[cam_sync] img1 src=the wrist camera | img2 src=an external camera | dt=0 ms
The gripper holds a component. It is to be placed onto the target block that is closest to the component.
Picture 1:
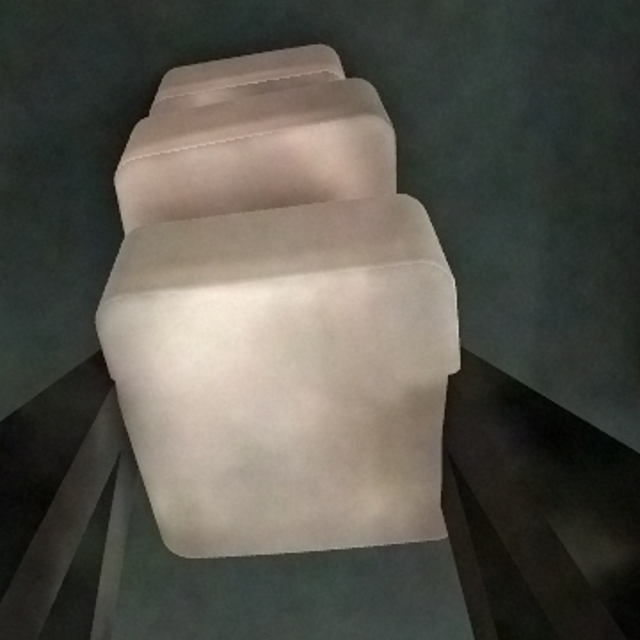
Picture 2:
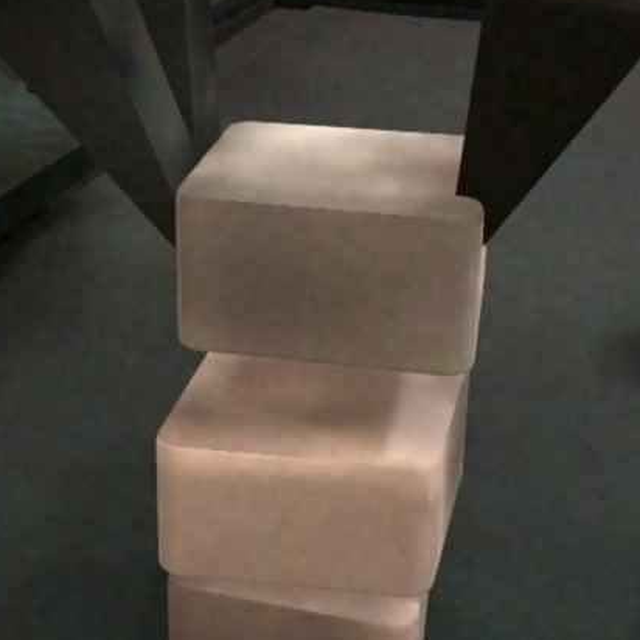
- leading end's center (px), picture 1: [291, 343]
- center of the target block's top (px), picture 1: [266, 259]
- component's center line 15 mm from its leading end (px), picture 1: [293, 404]
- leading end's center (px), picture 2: [337, 310]
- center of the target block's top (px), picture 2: [323, 388]
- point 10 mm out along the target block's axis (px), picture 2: [325, 326]
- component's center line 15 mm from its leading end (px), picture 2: [340, 209]
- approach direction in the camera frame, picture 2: [-0.03, 0.94, 0.34]
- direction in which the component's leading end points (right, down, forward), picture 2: [-0.03, 0.95, 0.31]
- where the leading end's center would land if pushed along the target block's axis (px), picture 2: [334, 406]
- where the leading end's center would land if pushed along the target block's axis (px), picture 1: [287, 290]

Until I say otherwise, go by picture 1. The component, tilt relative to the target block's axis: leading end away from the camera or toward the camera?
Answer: away

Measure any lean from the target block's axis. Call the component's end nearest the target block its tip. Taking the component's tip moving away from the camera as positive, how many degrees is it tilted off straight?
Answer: 2°

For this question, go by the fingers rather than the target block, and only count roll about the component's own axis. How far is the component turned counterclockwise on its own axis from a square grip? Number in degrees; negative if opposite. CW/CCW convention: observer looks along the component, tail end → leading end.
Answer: 7

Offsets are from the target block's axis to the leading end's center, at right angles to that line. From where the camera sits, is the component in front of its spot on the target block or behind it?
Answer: behind

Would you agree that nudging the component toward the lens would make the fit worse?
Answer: No
